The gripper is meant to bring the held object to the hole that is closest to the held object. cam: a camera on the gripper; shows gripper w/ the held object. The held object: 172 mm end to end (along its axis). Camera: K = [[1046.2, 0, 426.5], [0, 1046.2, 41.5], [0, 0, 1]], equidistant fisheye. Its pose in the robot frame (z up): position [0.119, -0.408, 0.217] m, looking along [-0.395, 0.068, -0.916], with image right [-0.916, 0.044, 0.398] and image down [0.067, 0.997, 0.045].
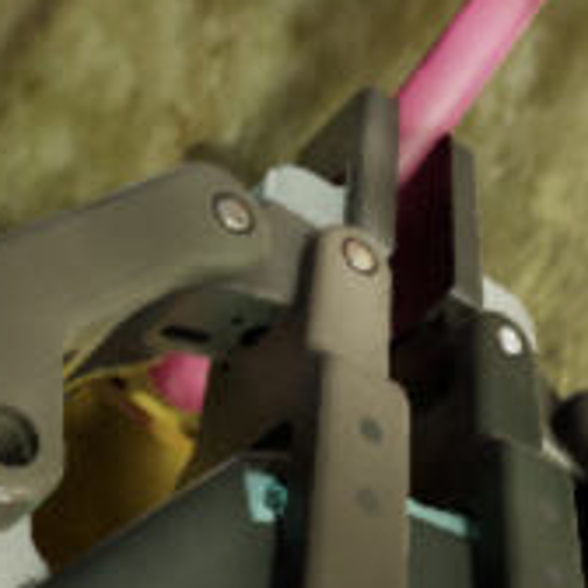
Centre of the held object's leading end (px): [170, 403]
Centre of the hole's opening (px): [161, 412]
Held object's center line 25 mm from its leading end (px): [254, 301]
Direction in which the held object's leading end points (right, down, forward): [-0.63, 0.77, -0.02]
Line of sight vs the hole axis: 78°
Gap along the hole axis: 2.3 mm
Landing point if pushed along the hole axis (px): [162, 413]
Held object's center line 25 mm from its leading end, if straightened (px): [257, 297]
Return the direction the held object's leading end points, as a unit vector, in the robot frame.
[0.64, 0.74, -0.20]
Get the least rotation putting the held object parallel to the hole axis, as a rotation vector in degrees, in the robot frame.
[8, -8, -4]
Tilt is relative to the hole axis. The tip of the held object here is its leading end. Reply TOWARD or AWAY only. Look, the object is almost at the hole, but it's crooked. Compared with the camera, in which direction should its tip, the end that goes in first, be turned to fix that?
TOWARD
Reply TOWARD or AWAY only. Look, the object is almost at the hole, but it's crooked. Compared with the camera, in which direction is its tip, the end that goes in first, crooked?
AWAY
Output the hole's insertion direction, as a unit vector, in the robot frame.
[0.71, 0.71, 0.00]
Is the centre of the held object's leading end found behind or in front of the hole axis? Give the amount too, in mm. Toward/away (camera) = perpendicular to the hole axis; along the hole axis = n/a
Can't tell exactly from this view: probably between 6.0 mm in front and 7.0 mm behind. A closer look or another angle would help.
